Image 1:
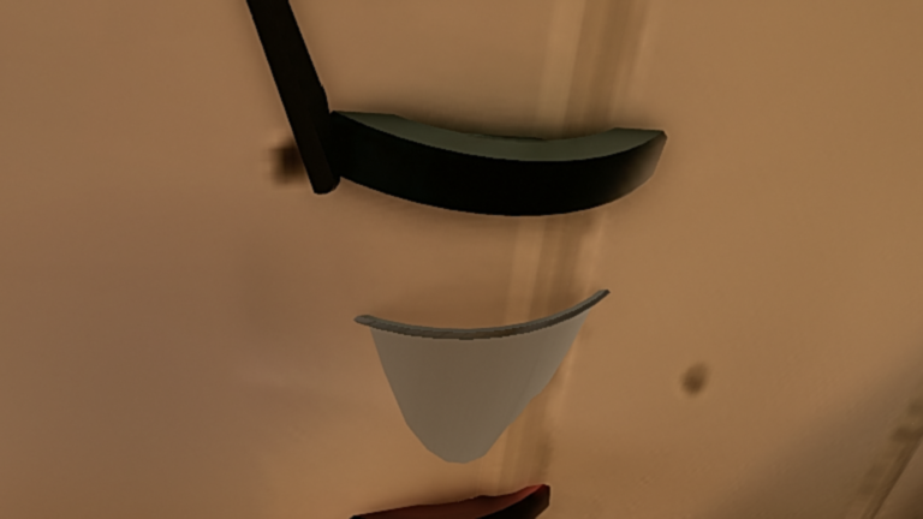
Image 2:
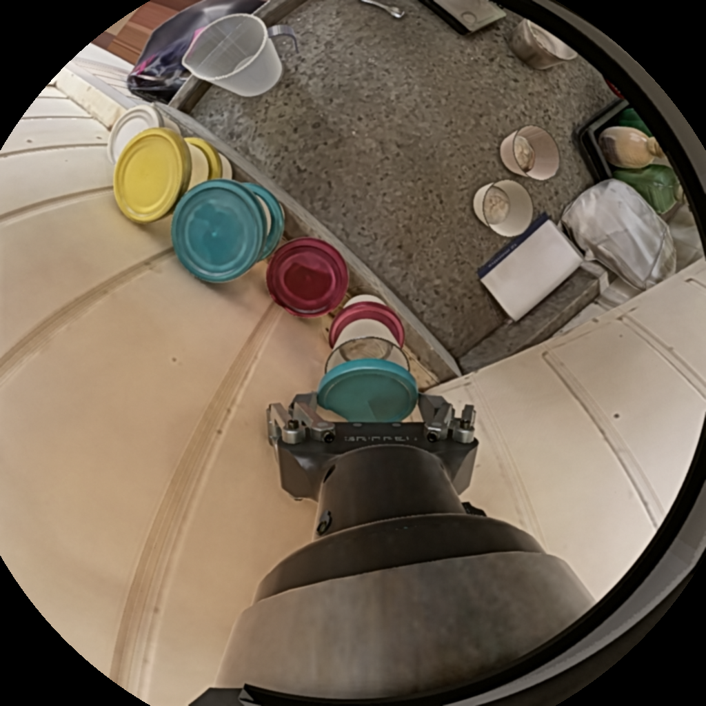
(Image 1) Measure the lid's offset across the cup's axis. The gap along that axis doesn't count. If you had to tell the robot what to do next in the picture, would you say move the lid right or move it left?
I'd say move it right.
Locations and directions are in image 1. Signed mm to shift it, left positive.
-1.1 mm
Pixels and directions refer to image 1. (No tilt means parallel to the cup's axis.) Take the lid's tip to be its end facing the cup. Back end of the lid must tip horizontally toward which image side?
Left
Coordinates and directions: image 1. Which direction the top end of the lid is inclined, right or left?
It is inclined to the right.
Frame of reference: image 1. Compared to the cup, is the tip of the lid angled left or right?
Left.
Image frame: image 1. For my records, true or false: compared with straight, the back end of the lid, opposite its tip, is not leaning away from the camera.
True
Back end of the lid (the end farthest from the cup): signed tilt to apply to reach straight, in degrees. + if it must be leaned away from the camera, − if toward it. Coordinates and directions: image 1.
4°
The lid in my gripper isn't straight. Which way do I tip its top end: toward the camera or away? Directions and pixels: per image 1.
Away from the camera.
